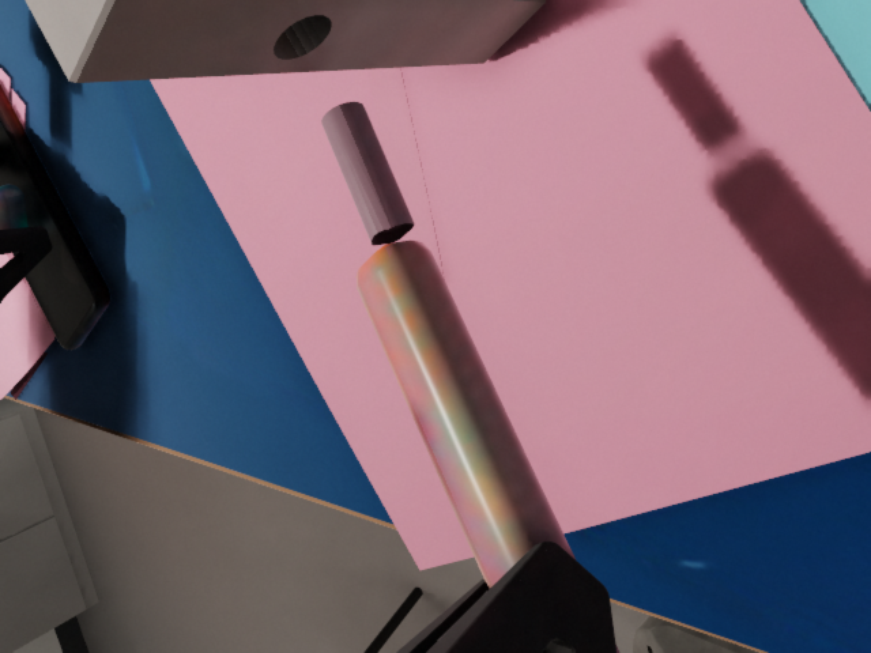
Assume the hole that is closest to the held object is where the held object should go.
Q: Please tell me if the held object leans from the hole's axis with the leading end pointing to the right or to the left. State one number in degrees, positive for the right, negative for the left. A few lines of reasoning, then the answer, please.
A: Leading end at [342, 114]
50 mm back along its center line: [448, 348]
If it were straight, that would be at [472, 340]
The difference has a component of 24.3 px to the left
At about 5.48 px/mm, that's 24.3 / 5.48 = 4.4 mm
Its back end leans asin(4.4 / 50) = 5° that way, so its leading end points to the right
So: 5
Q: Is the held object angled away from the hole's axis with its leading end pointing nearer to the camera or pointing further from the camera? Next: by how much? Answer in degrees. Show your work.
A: If it were straight, the held object would be seen about 68° from end-on
It's seen about 61° from end-on
Its back end leans 68 - 61 = 7° nearer to the camera, so its leading end points further from the camera
So: Further, 7 degrees
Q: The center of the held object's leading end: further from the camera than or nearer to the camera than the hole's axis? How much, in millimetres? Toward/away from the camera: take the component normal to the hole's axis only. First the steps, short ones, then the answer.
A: Leading end at [342, 114], hole at [302, 37]
Gap along the axis ≈ 13.5 mm
Pushed straight in, it lands at [309, 56]
Its miss has a component of 18.8 px further from the camera
Scale that way ≈ 2.56 px/mm
Offset = 18.8 / 2.56 = 7.3 mm
So: Further, 7.3 mm
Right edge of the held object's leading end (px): [363, 104]
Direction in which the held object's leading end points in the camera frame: [-0.40, -0.89, 0.21]
